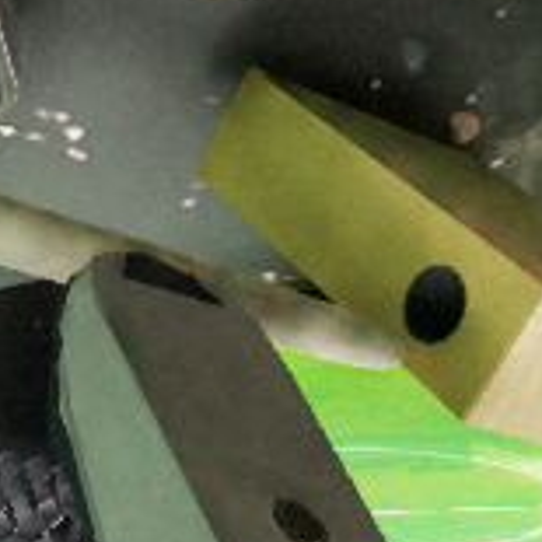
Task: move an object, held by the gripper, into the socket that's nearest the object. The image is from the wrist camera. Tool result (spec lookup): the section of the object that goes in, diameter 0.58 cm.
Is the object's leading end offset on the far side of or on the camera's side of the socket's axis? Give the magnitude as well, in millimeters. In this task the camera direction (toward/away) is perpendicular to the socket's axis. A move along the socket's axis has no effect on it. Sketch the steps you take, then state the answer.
Leading end at [397, 353], socket at [434, 304]
Gap along the axis ≈ 1.6 mm
Pushed straight in, it lands at [407, 356]
Its miss has a component of 10.8 px away from the camera
Scale that way ≈ 7.01 px/mm
Offset = 10.8 / 7.01 = 1.5 mm
Final answer: Far side, 1.5 mm

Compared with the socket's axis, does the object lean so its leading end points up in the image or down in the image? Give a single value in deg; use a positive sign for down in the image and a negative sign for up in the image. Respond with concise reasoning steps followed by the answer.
Leading end at [397, 353]
30 mm back along its center line: [181, 286]
If it were straight, that would be at [181, 289]
The difference has a component of 2.9 px up in the image
At about 10.45 px/mm, that's 2.9 / 10.45 = 0.3 mm
Its tail end leans asin(0.3 / 30) = 1° that way, so its leading end points down in the image
Final answer: 1

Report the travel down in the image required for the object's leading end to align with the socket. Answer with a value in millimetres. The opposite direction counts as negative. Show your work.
Leading end at [397, 353], socket at [434, 304]
Gap along the axis ≈ 1.6 mm
Pushed straight in, it lands at [407, 356]
Its miss has a component of 57.0 px down in the image
Scale that way ≈ 9.34 px/mm
Offset = 57.0 / 9.34 = 6.1 mm
Final answer: -6.1

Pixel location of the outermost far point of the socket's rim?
[407, 296]
